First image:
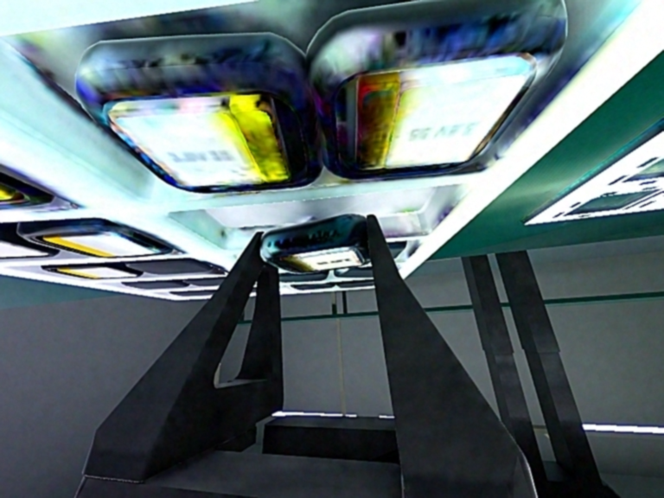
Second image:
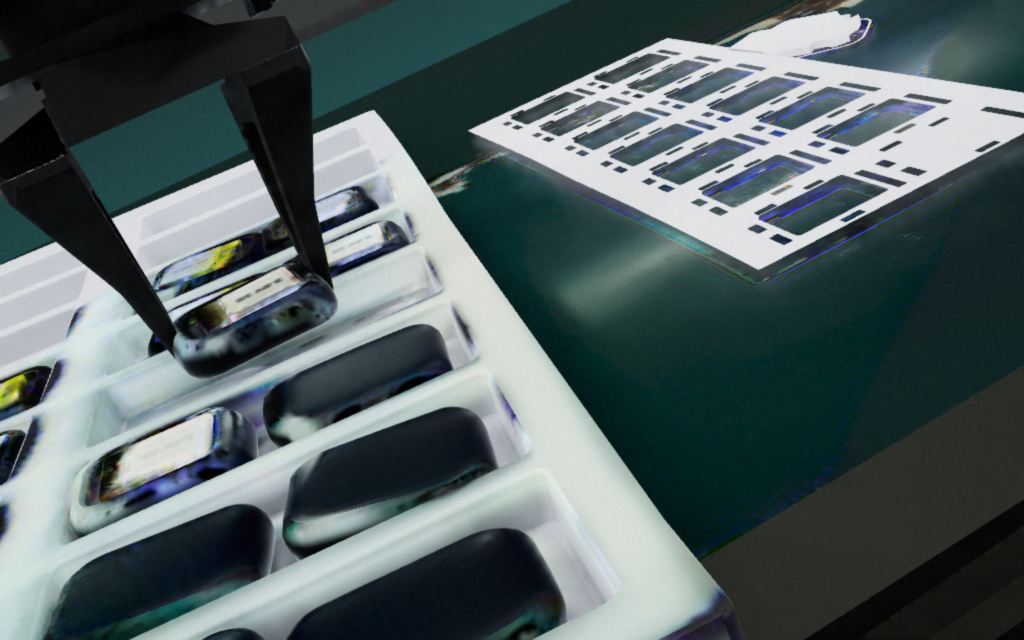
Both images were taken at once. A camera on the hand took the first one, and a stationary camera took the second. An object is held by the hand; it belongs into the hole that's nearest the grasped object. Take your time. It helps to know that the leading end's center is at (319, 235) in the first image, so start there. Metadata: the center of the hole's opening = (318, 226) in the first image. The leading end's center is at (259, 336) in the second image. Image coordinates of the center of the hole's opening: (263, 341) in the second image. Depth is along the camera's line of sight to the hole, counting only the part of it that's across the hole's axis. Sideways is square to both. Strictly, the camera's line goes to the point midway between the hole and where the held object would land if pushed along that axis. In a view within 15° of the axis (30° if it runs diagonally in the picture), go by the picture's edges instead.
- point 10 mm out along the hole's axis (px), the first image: (318, 246)
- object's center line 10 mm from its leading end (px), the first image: (320, 255)
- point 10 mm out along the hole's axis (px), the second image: (250, 314)
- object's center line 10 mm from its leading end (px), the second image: (246, 308)
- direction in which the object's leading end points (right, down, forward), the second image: [0.34, 0.86, 0.38]
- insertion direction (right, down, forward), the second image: [0.34, 0.85, 0.39]
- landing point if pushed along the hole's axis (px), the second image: (264, 345)
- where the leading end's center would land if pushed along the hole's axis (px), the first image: (319, 229)

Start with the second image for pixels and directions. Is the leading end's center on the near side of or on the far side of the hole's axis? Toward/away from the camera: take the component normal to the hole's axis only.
near side

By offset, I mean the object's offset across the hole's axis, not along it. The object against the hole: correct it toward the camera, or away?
away

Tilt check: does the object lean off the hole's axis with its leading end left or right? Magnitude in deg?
0.2° left

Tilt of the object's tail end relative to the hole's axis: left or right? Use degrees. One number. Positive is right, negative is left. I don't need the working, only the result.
+0.2

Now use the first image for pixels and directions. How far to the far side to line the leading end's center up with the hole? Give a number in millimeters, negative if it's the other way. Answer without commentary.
-3.7

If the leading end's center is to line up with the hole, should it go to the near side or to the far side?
near side

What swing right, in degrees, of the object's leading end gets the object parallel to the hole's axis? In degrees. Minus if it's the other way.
0.0
